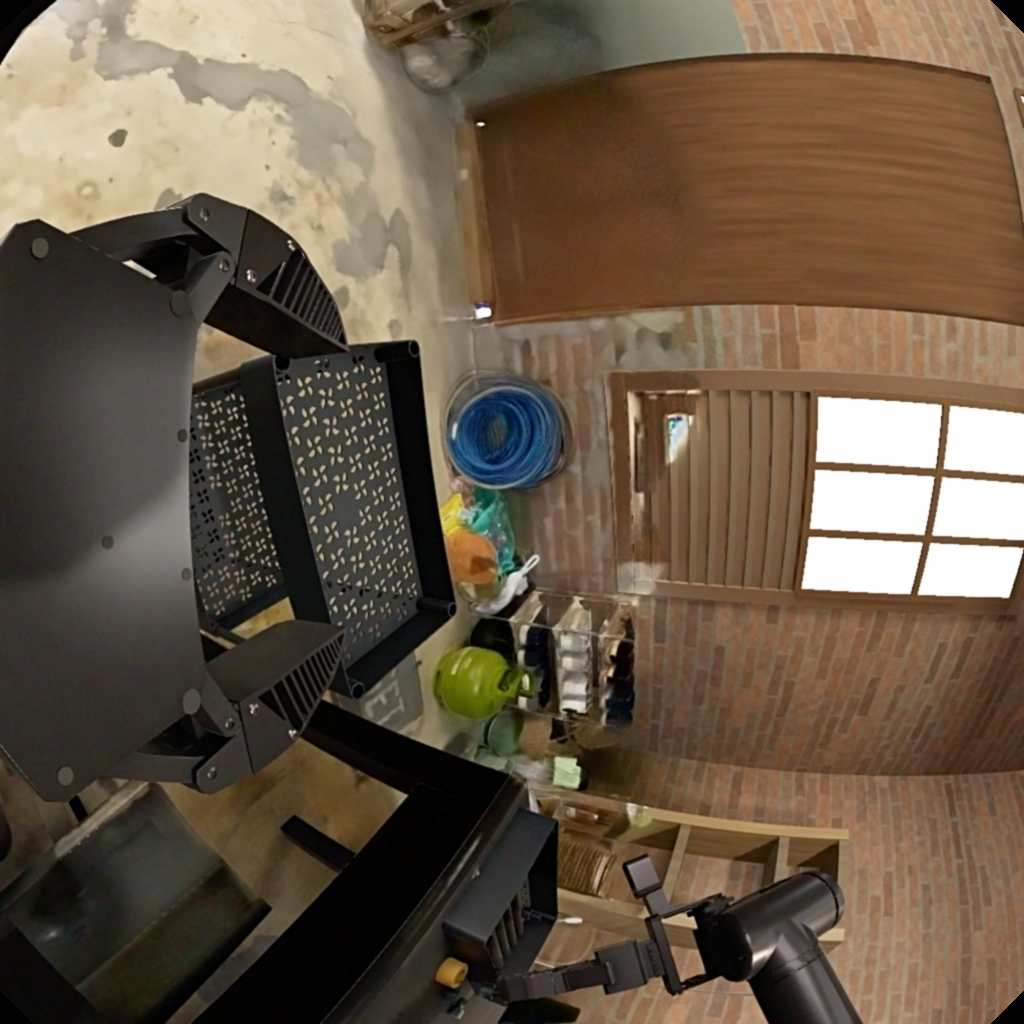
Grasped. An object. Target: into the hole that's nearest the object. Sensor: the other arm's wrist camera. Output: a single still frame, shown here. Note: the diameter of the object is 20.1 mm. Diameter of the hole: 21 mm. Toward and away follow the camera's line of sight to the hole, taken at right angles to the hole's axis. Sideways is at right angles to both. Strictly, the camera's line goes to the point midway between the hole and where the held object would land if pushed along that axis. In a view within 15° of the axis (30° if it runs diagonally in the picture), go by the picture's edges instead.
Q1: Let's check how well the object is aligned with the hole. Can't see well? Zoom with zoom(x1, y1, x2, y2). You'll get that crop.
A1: zoom(420, 920, 520, 1020)
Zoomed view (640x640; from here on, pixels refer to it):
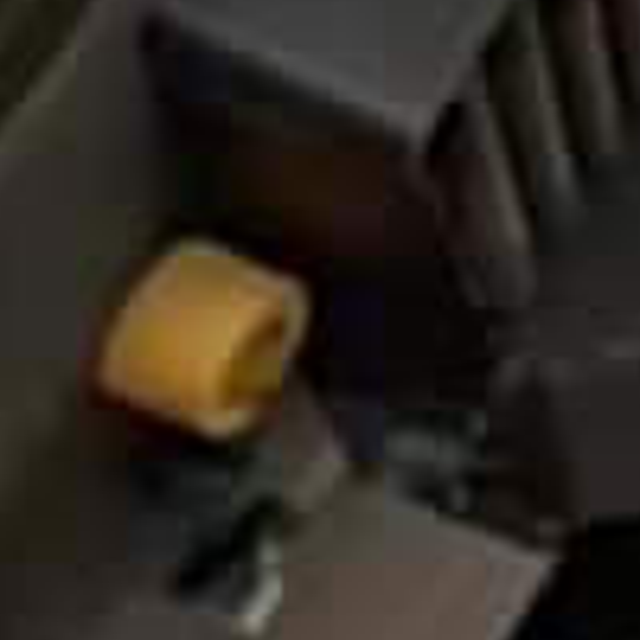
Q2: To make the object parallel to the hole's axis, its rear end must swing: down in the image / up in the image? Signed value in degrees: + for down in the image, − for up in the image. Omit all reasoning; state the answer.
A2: 13
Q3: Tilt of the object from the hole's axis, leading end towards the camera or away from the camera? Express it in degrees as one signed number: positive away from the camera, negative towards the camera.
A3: -9
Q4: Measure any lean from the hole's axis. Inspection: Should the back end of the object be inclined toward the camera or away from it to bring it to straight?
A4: The back end should be inclined 9° toward the camera.
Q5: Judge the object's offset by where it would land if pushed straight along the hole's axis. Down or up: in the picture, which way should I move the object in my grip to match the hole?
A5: up
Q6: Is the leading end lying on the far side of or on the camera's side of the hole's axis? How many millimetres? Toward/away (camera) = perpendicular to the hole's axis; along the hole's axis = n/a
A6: Unclear from this view: probably between 18.0 mm to the camera's side and 2.0 mm to the camera's side. I'd look again from closer, or from another side.
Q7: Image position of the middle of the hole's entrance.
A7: (257, 362)
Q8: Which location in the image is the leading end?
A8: (389, 444)
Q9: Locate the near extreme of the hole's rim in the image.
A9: (240, 355)
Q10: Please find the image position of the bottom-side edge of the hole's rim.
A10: (229, 408)
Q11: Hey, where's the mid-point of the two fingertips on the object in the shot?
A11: (513, 443)
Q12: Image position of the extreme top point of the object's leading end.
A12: (402, 395)
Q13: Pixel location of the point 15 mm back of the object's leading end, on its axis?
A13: (475, 462)
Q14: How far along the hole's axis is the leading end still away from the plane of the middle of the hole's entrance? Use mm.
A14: 30.4 mm
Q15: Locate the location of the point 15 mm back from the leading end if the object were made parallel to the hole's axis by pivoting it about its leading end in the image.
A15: (467, 477)
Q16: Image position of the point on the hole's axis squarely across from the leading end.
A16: (409, 429)
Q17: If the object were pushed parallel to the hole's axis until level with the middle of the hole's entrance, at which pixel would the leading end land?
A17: (234, 376)
